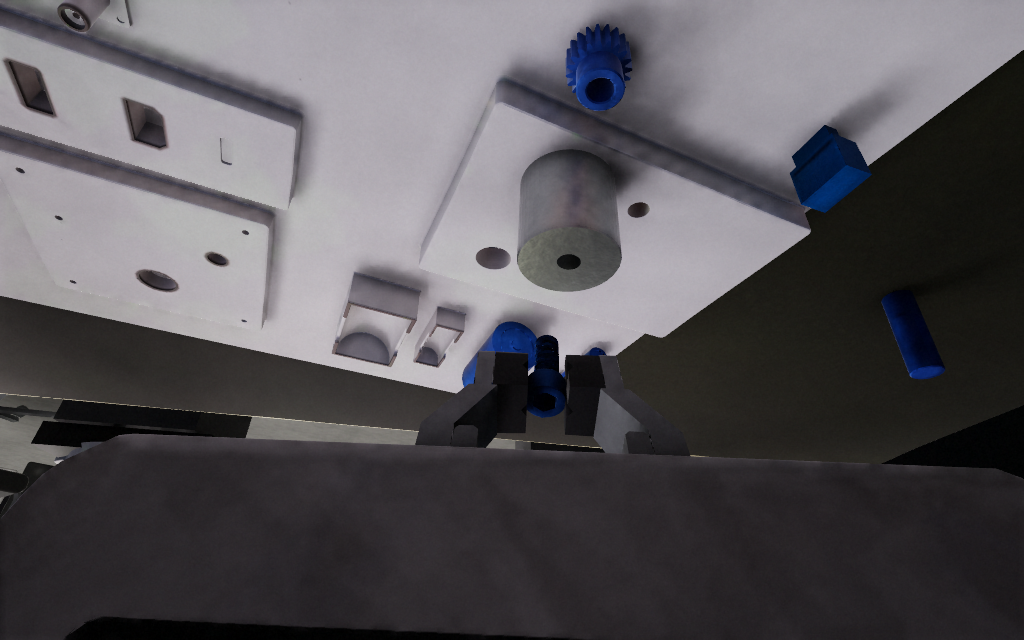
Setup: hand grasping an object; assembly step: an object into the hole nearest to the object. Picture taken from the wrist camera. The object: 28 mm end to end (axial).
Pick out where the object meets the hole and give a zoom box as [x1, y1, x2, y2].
[370, 210, 680, 520]
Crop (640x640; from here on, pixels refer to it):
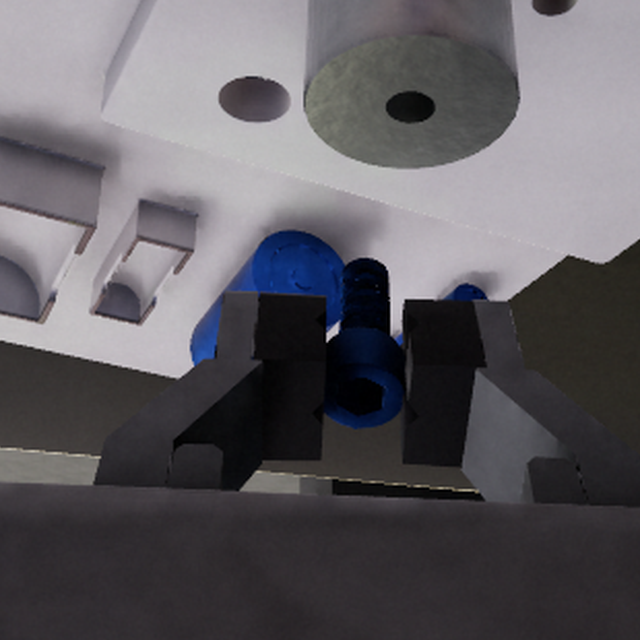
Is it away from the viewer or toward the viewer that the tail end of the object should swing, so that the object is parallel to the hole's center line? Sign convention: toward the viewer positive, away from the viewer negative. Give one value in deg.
-23
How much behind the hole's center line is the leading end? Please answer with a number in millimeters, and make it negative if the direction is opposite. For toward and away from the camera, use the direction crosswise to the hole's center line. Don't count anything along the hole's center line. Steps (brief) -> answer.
Leading end at (364, 275), hole at (410, 107)
Gap along the axis ≈ 36.1 mm
Pushed straight in, it lands at (365, 99)
Its miss has a component of 9.0 px toward the viewer
Scale that way ≈ 3.53 px/mm
Offset = 9.0 / 3.53 = 2.5 mm
Final answer: -2.5
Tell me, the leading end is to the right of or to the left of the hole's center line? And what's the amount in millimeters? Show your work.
Leading end at (364, 275), hole at (410, 107)
Gap along the axis ≈ 36.1 mm
Pushed straight in, it lands at (365, 99)
Its miss has a component of 44.8 px to the left
Scale that way ≈ 5.61 px/mm
Offset = 44.8 / 5.61 = 8.0 mm
Final answer: 8.0 mm left
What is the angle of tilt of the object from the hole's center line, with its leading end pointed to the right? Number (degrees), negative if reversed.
0
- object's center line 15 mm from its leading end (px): (363, 335)
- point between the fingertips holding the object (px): (362, 327)
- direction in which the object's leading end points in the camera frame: [0.07, -0.57, 0.82]
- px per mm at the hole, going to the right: 5.6
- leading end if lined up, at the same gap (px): (414, 282)
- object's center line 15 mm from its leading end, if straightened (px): (364, 360)
